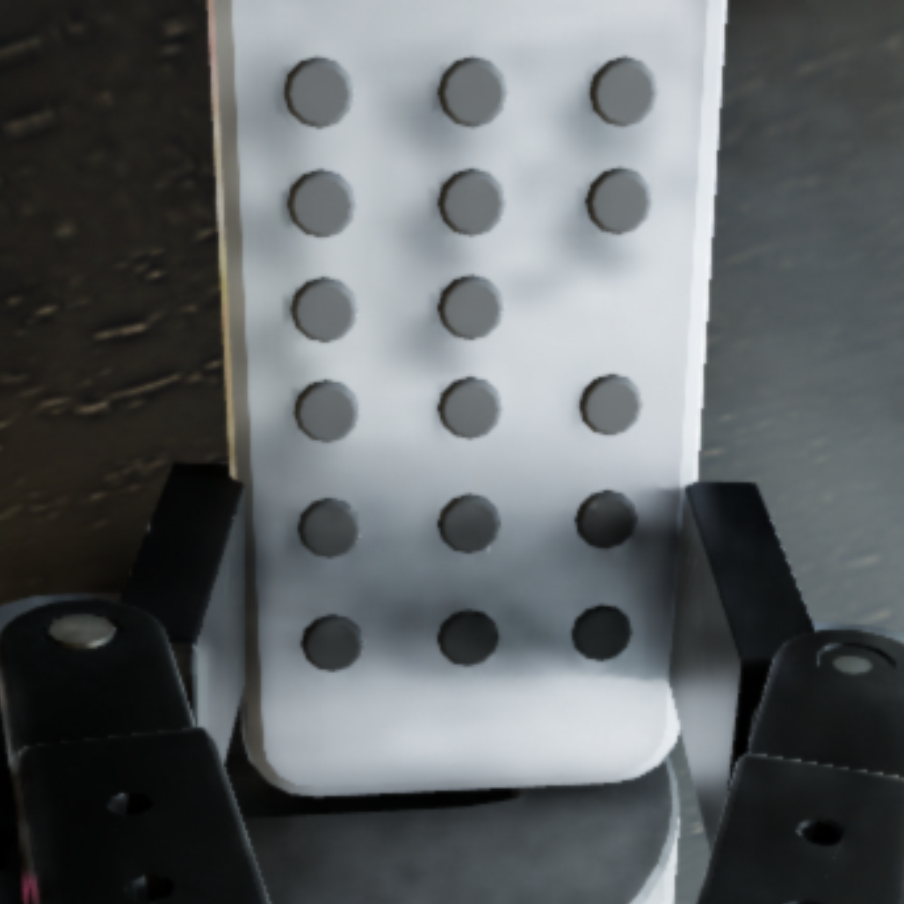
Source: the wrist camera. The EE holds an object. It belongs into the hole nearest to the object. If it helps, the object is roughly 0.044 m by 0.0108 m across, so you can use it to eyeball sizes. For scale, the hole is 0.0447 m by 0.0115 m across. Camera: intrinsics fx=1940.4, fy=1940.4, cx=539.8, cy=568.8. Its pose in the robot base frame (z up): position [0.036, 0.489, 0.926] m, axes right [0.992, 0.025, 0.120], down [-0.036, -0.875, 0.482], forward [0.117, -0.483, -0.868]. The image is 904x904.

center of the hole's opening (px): (306, 781)
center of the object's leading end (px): (462, 772)
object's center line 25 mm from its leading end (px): (463, 549)
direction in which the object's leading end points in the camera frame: [-0.02, 0.91, 0.42]
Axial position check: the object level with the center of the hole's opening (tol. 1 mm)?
yes
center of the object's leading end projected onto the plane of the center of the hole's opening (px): (462, 779)
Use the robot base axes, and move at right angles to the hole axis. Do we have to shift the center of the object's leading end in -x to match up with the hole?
yes
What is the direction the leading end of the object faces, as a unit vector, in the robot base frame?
[-0.01, -1.00, 0.07]
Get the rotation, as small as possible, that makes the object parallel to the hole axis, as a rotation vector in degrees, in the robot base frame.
[4, 0, 0]
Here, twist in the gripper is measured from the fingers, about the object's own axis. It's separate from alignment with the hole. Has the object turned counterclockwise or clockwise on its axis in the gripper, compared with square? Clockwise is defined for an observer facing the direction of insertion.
counterclockwise
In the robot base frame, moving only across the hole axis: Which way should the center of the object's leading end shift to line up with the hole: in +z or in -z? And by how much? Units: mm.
1 mm -z
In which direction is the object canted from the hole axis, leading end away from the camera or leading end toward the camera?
toward
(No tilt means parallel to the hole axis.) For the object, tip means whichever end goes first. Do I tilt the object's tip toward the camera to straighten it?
No.
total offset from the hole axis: 16 mm
